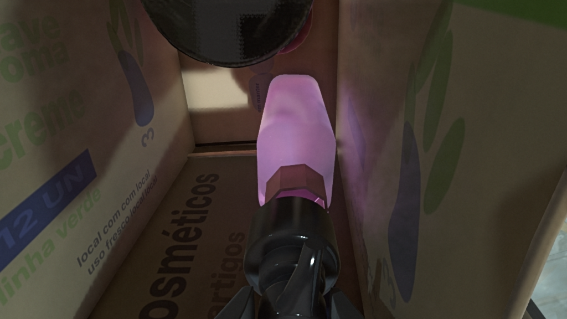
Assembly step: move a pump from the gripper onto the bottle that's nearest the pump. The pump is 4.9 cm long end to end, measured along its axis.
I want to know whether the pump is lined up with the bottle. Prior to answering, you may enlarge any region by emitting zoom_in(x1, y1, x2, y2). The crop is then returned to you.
zoom_in(150, 79, 390, 319)
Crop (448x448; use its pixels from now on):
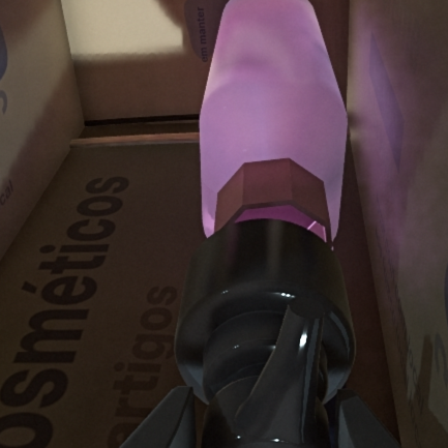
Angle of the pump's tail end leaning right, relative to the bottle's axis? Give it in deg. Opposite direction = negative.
0
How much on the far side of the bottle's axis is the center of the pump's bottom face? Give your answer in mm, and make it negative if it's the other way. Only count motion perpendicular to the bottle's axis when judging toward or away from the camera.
0.4
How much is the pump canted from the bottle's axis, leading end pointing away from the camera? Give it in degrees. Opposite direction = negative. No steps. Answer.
4
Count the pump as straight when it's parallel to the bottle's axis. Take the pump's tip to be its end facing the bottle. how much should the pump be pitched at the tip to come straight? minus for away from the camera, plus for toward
+4°
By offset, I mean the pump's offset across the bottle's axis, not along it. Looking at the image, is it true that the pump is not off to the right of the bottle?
Yes
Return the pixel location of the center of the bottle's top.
(274, 250)
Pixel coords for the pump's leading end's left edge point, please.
(185, 287)
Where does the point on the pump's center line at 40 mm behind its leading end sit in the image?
(265, 434)
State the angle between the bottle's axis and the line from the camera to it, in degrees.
38 degrees
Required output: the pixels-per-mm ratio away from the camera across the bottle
3.4
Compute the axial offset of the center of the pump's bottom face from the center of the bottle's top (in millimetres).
12.0 mm
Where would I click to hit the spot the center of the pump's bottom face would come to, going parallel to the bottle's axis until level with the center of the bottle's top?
(263, 252)
